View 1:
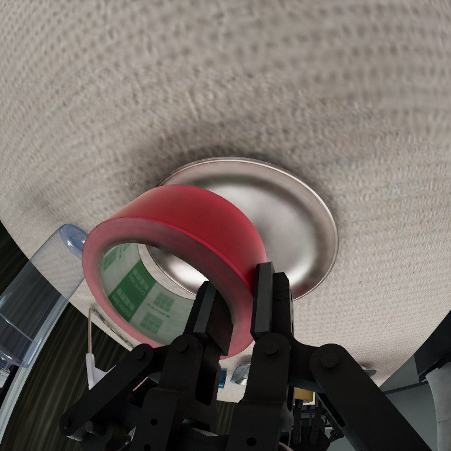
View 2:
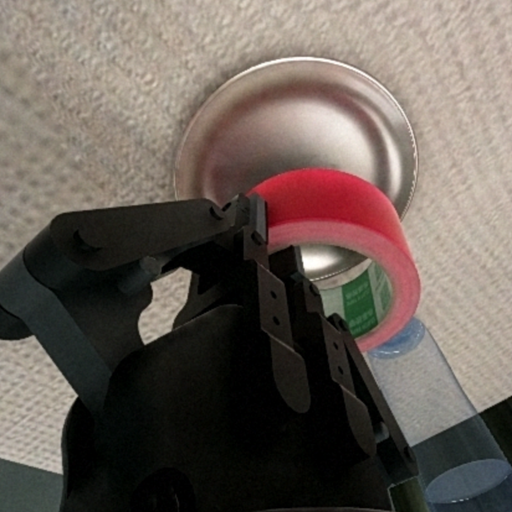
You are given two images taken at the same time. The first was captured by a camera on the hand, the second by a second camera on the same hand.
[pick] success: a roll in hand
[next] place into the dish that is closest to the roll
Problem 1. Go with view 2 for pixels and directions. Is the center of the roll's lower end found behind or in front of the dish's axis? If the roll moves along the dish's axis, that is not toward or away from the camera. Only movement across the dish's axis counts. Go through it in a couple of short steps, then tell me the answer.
View 2: leading end at [314, 246], dish at [301, 192]
View 1: leading end at [187, 259], dish at [235, 255]
Let g be the gap along the axis, d the offset away from view 2's camera, and s the offset to the right in view 2
s ≈ -3.6 mm
In view 2 it looks 32.3 mm out along the axis: 0.46 g + 0.89 d + 0.02 s = 32.3
In view 1 it looks 9.5 mm out along the axis: 0.73 g + 0.07 d + 0.68 s = 9.5
Solving: g = 13.6 mm, d = 29.4 mm
=> Behind
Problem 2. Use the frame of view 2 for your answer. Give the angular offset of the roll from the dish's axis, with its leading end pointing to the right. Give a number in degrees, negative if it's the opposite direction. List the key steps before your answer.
Leading end at [314, 246]
20 mm back along its center line: [315, 269]
If it were straight, that would be at [321, 267]
The difference has a component of 7.1 px to the left
At about 1.85 px/mm, that's 7.1 / 1.85 = 3.8 mm
Its rear end leans asin(3.8 / 20) = 11° that way, so its leading end points to the right
=> 11
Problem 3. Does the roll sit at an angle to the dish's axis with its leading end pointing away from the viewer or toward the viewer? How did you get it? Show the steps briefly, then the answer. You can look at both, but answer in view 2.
If it were straight, the roll would be seen about 37° from end-on
It's seen about 40° from end-on
Its rear end leans 40 - 37 = 3° away from the viewer, so its leading end points toward the viewer
=> Toward
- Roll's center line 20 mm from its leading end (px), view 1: [175, 278]
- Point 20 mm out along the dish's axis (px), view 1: [229, 278]
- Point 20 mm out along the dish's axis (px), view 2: [307, 208]
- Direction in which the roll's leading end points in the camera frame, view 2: [0.01, -0.63, 0.78]
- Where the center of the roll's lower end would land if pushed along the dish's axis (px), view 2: [310, 233]
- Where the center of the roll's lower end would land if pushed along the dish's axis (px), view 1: [193, 245]
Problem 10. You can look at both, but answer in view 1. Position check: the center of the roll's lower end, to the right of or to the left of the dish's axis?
Left
